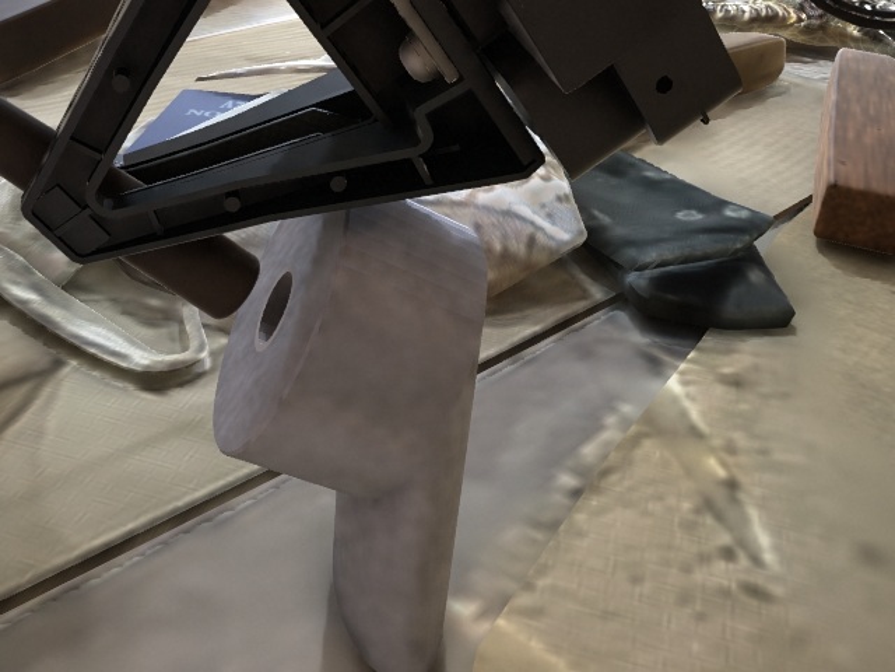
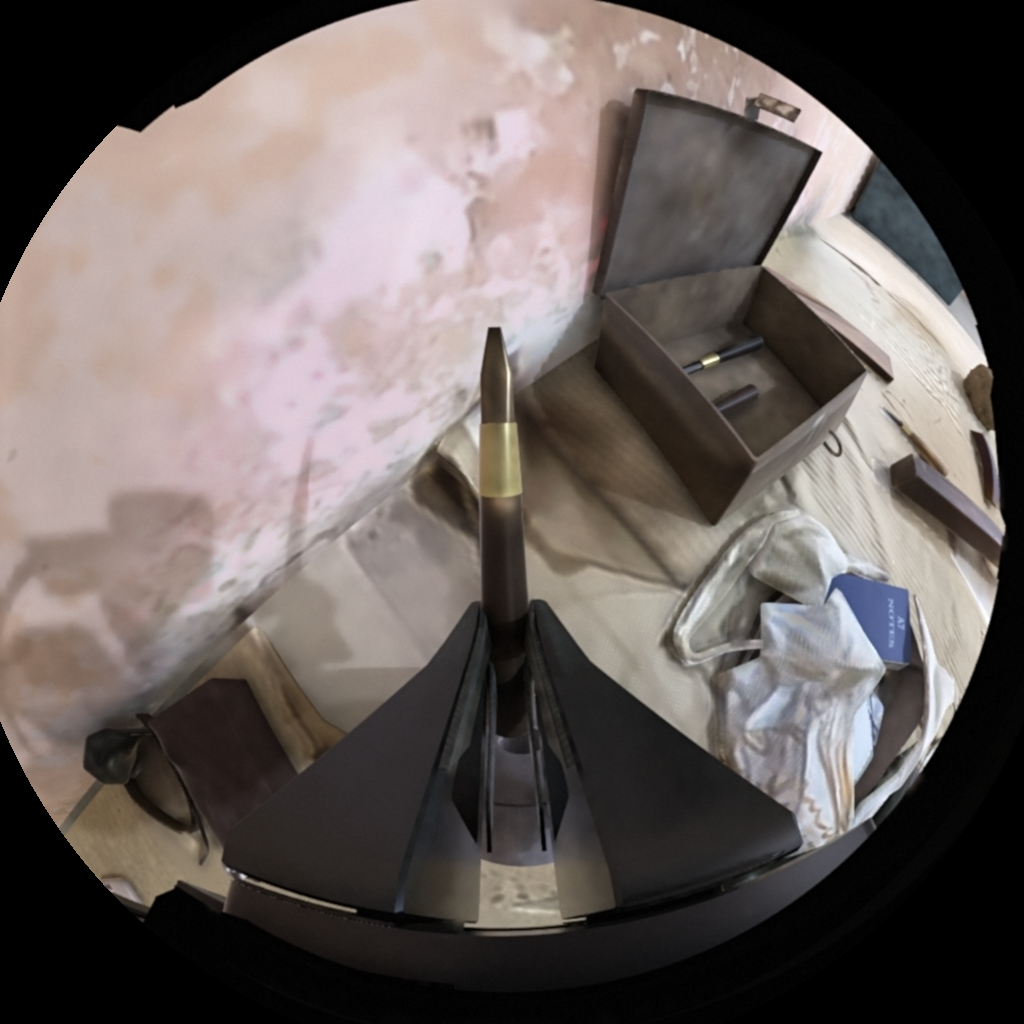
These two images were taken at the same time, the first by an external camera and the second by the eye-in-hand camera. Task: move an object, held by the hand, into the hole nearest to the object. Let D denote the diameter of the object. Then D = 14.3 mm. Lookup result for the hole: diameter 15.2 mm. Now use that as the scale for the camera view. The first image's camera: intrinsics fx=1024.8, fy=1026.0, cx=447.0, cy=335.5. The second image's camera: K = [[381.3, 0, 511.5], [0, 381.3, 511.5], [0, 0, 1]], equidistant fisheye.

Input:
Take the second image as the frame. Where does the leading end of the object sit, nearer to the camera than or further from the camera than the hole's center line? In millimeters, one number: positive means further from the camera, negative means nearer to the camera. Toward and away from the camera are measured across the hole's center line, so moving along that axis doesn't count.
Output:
-2
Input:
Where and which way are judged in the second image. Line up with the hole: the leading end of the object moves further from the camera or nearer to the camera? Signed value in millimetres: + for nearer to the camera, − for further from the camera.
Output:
-2
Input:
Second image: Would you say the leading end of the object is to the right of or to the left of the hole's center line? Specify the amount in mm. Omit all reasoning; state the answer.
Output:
3 mm left
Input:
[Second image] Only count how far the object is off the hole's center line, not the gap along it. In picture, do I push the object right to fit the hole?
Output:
Yes
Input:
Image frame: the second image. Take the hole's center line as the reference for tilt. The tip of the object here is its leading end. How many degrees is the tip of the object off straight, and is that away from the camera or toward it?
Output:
12.4°, away from the camera
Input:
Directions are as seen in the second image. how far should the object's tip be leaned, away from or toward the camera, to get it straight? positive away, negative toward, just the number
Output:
-12.4°
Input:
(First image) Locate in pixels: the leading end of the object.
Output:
(241, 291)
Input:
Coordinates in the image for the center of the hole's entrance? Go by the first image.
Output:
(275, 307)
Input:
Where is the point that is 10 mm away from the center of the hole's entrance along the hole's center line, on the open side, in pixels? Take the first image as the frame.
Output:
(227, 289)
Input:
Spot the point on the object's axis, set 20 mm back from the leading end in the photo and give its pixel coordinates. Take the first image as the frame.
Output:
(150, 232)
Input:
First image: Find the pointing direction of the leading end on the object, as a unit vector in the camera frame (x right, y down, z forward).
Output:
[0.72, 0.51, 0.48]
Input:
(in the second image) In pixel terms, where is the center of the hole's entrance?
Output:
(522, 740)
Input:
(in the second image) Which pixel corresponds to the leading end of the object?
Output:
(510, 724)
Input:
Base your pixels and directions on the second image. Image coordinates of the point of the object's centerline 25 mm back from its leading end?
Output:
(507, 661)
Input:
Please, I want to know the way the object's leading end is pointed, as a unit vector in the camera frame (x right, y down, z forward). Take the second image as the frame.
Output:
[0.03, 0.96, 0.26]
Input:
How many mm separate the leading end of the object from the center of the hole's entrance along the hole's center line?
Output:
8 mm
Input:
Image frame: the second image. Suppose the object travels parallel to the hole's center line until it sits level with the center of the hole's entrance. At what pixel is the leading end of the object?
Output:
(511, 744)
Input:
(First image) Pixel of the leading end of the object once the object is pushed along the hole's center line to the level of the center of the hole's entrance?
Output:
(281, 306)
